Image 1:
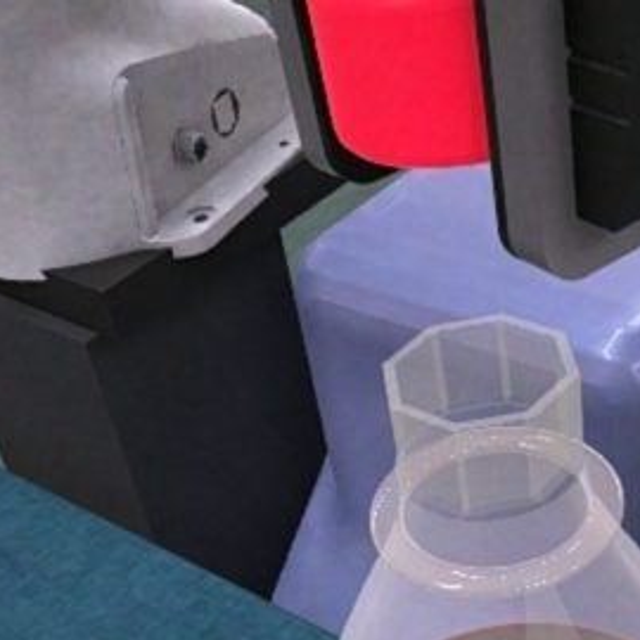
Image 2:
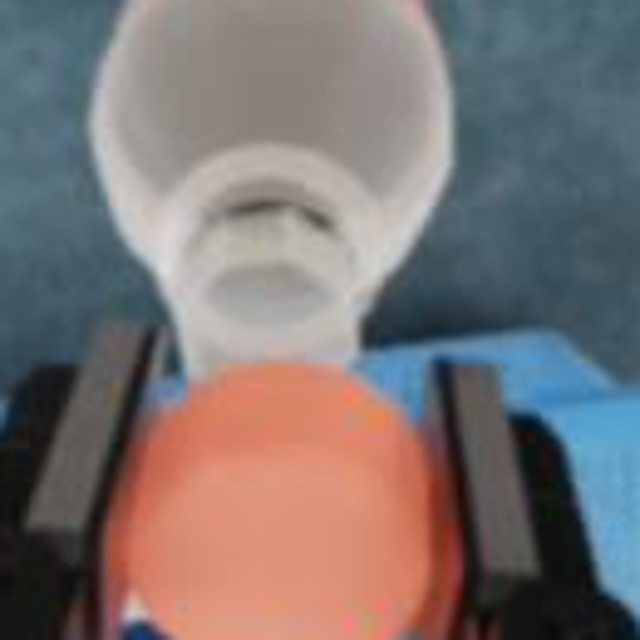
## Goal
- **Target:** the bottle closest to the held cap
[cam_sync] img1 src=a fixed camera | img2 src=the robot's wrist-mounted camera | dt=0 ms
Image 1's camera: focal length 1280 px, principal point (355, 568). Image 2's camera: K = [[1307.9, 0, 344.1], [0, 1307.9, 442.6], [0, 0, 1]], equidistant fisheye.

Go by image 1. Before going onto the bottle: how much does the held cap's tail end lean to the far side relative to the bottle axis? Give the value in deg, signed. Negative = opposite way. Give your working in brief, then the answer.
If it were straight, the held cap would be seen about 66° from end-on
It's seen about 69° from end-on
Its tail end leans 69 - 66 = 3° to the far side, so its leading end points to the near side
=> 3
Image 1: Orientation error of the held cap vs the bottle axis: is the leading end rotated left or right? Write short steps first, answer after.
Leading end at (477, 111)
10 mm back along its center line: (463, 10)
If it were straight, that would be at (468, 11)
The difference has a component of 3.9 px left
At about 10.43 px/mm, that's 3.9 / 10.43 = 0.4 mm
Its tail end leans asin(0.4 / 10) = 2° that way, so its leading end points right
=> Right
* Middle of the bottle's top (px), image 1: (478, 369)
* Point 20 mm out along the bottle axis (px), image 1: (461, 216)
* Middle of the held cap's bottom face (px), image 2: (285, 471)
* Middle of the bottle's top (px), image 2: (267, 334)
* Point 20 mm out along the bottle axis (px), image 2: (267, 425)
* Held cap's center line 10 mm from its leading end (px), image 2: (279, 532)
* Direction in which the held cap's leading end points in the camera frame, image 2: [0.02, -0.57, 0.82]
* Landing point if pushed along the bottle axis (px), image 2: (282, 320)
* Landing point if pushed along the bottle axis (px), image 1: (501, 366)
